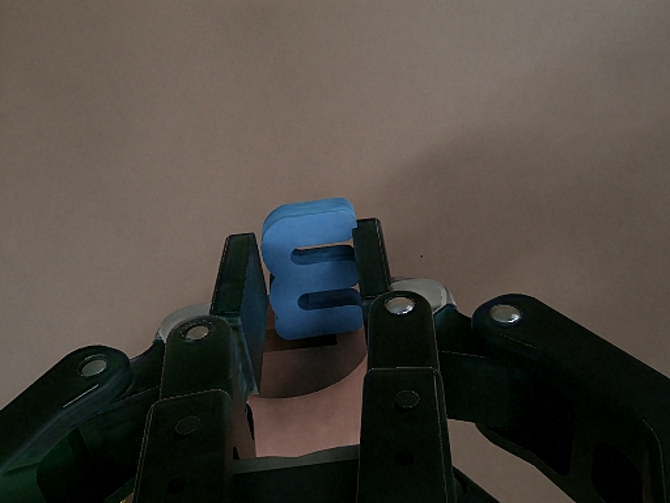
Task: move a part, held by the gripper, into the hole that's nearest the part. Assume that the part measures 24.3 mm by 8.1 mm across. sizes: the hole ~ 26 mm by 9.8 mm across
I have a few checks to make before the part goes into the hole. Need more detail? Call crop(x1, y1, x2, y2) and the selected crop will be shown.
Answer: crop(200, 160, 510, 470)
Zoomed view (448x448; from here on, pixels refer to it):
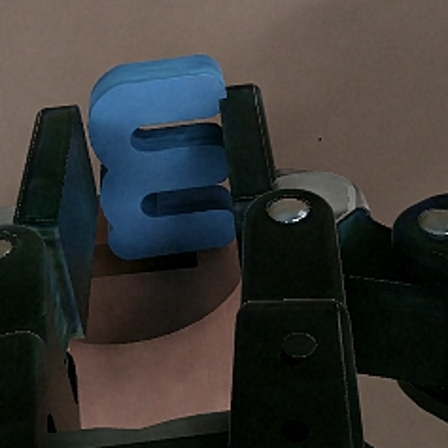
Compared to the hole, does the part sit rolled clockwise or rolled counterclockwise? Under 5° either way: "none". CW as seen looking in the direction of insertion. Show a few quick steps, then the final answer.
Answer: Across its leading end, its midline runs from [117, 248] to [230, 235]
Matched to the hole, that would run from [117, 247] to [231, 236]
So it's rolled about 1° counterclockwise
So: none
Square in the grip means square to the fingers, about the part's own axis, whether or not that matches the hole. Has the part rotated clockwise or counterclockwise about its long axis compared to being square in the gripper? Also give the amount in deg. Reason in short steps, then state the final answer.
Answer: Across its leading end, its midline runs from [117, 248] to [230, 235]
Square in the fingers, that would run from [117, 247] to [231, 236]
So it's rolled about 1° counterclockwise
So: Counterclockwise, 1°
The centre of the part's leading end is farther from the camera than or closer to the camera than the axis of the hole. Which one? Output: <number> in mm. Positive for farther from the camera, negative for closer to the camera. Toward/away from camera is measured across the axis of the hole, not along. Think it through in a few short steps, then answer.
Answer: Leading end at [174, 242], hole at [127, 257]
Gap along the axis ≈ 0.7 mm
Pushed straight in, it lands at [174, 245]
Its miss has a component of 4.9 px farther from the camera
Scale that way ≈ 3.28 px/mm
Offset = 4.9 / 3.28 = 1.5 mm
So: 1.5
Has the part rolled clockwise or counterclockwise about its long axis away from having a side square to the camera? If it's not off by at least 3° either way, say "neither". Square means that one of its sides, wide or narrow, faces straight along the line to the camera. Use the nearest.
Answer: neither
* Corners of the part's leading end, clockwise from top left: [117, 235], [228, 222], [233, 248], [117, 262]
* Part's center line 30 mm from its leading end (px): [156, 103]
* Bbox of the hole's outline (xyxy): [56, 234, 197, 281]
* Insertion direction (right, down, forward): [0.09, 0.86, 0.51]
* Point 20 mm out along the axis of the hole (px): [112, 168]
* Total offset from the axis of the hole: 9.2 mm
